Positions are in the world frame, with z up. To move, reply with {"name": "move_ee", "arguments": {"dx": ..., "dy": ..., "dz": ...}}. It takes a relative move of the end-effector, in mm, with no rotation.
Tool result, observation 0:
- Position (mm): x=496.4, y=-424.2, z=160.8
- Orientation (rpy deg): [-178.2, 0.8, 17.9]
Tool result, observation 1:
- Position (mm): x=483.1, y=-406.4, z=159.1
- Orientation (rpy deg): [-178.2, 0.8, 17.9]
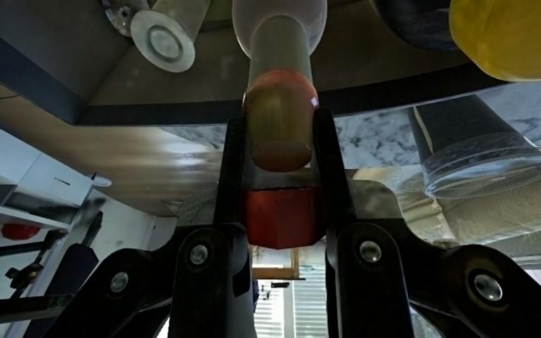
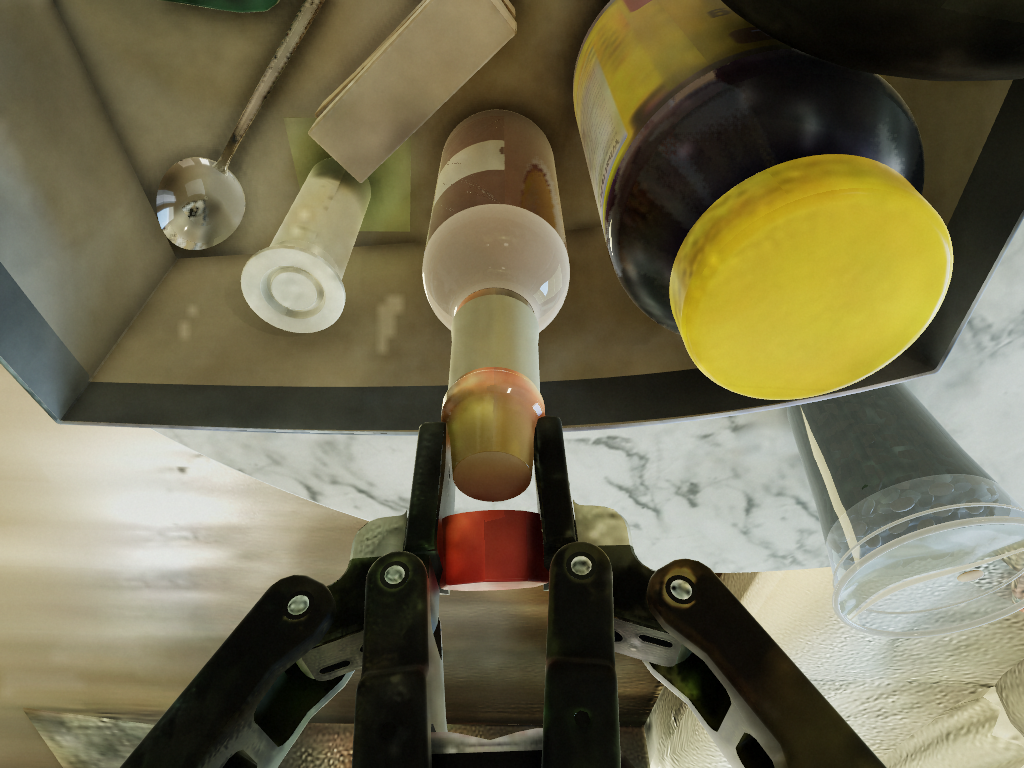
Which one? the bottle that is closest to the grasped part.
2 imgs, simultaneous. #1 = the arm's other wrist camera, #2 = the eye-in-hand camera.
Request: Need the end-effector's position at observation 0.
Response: x=496.4, y=-424.2, z=160.8
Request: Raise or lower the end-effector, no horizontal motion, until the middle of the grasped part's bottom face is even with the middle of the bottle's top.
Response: {"name": "move_ee", "arguments": {"dx": 0.0, "dy": 0.0, "dz": -6.6}}
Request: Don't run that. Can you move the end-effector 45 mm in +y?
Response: {"name": "move_ee", "arguments": {"dx": 0.0, "dy": 45.0, "dz": 0.0}}
